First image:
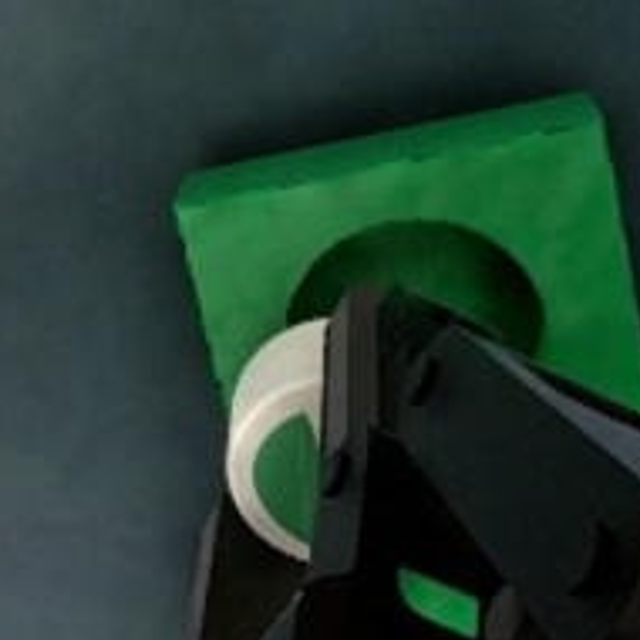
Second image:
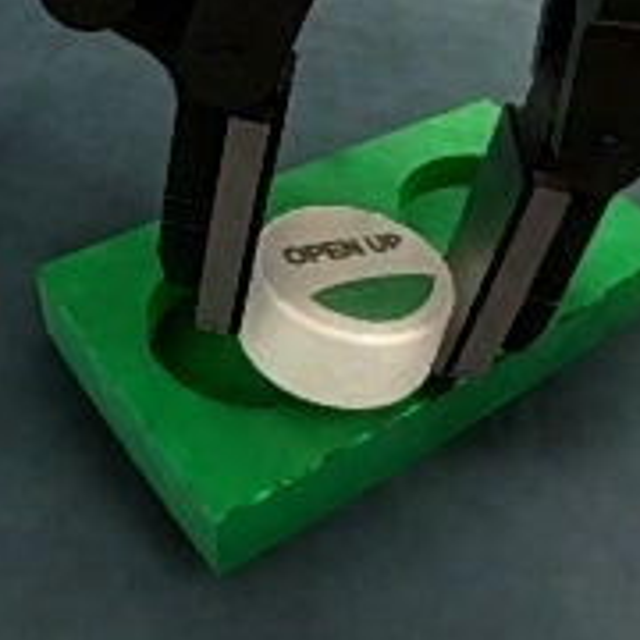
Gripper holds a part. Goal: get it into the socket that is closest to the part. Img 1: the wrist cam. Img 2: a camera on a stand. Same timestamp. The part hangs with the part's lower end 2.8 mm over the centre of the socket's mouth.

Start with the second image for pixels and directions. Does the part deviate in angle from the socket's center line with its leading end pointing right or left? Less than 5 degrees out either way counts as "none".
left

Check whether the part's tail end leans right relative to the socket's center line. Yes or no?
yes

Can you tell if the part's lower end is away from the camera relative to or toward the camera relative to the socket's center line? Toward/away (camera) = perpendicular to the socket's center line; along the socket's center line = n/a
toward

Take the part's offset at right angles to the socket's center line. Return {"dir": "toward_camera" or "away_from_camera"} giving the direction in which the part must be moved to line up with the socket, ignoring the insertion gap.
{"dir": "away_from_camera"}

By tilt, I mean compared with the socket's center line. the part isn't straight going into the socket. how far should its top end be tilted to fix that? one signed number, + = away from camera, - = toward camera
-4°
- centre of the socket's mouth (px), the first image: (415, 344)
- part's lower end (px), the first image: (346, 414)
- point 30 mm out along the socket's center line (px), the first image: (422, 447)
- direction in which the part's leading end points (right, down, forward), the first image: [0.06, -0.41, 0.91]
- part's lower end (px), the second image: (335, 333)
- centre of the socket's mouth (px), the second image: (257, 318)
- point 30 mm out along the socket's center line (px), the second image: (264, 169)
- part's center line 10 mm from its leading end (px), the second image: (350, 285)
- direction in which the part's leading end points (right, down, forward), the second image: [-0.26, 0.77, 0.59]
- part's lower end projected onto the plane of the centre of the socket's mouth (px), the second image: (334, 344)
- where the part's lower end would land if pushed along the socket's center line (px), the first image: (346, 405)
